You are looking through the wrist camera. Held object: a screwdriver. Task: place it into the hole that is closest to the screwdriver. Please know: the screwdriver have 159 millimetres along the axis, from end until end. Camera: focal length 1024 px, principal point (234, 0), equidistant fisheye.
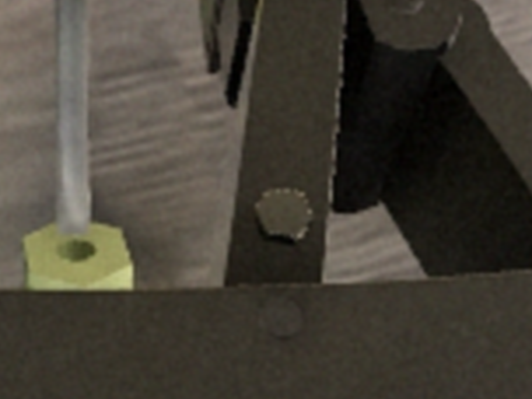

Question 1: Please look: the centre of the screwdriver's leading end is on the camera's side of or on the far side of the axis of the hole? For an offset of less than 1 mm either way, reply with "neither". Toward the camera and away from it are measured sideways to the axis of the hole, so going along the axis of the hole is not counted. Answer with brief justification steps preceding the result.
Leading end at (73, 234), hole at (76, 250)
Gap along the axis ≈ 1.5 mm
Pushed straight in, it lands at (73, 240)
Its miss has a component of 10.3 px away from the camera
Scale that way ≈ 3.29 px/mm
Offset = 10.3 / 3.29 = 3.1 mm
Final answer: far side
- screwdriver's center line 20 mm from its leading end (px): (72, 144)
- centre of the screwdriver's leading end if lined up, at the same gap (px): (76, 244)
